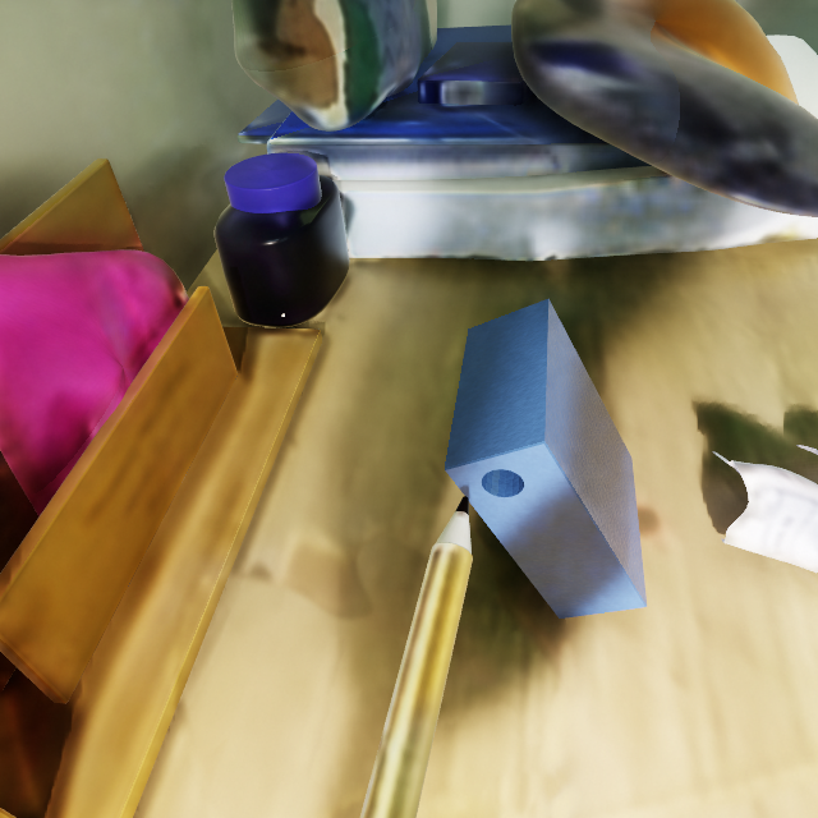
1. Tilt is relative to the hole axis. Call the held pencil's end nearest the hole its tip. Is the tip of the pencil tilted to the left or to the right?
The tip is tilted to the right.
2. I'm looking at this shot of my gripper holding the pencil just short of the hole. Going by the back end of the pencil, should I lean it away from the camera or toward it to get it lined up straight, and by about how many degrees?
Toward the camera, 4.9°
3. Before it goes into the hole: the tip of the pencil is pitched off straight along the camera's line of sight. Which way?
Toward the lens
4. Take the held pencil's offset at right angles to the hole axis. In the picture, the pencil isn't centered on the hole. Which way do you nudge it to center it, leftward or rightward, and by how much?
Rightward, 7.6 mm
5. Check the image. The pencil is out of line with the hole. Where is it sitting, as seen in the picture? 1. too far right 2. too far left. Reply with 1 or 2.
2
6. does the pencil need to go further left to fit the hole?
no
